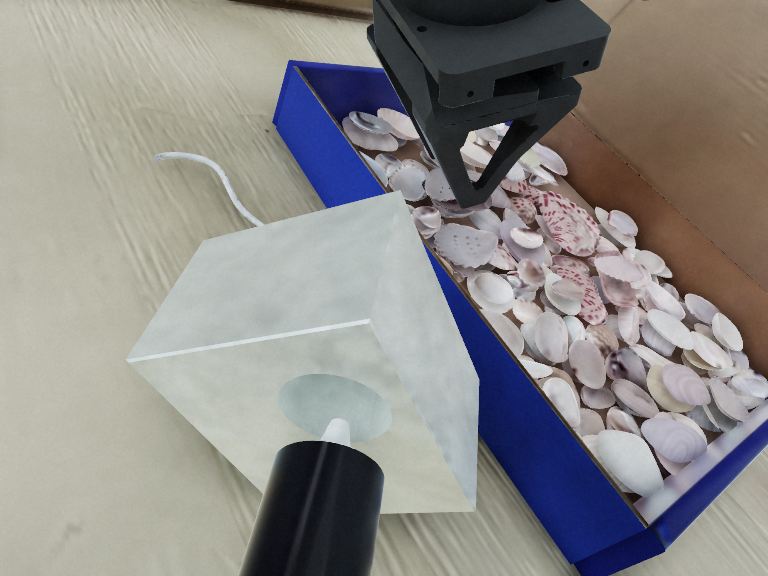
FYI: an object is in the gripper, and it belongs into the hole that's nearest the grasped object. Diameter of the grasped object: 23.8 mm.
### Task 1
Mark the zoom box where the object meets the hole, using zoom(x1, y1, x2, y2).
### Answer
zoom(180, 296, 460, 576)
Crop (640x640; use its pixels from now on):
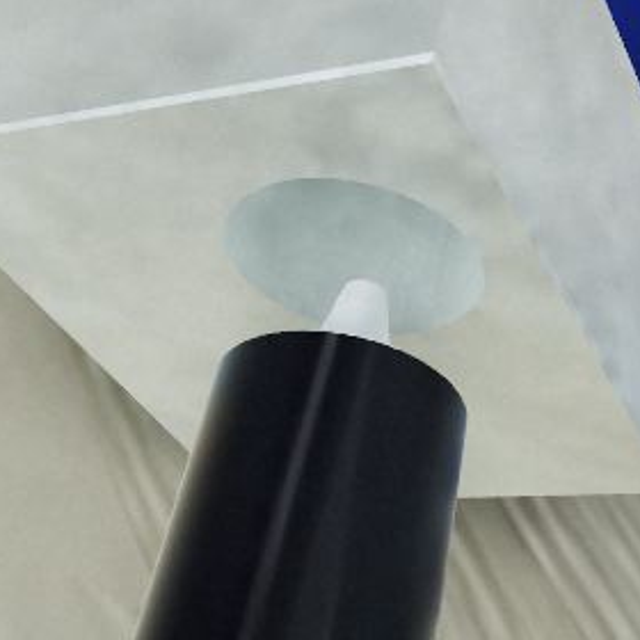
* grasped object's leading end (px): (365, 292)
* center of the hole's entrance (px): (352, 261)
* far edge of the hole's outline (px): (336, 328)
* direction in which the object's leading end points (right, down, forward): [0.13, -0.66, 0.74]
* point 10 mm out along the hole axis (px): (329, 351)
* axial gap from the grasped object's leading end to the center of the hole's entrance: 1.7 mm
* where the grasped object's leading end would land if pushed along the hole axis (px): (368, 278)
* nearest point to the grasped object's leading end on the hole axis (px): (349, 275)
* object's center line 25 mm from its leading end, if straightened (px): (303, 544)
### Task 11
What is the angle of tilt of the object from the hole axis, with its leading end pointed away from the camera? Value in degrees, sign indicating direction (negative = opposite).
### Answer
1
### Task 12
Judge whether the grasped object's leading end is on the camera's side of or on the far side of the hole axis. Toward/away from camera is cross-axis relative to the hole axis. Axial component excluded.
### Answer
far side
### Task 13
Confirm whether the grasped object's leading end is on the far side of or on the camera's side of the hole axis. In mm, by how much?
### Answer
far side, 2.3 mm
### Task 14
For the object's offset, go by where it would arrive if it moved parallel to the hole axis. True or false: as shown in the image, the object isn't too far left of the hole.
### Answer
True
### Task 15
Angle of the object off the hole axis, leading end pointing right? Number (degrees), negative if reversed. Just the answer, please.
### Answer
-1
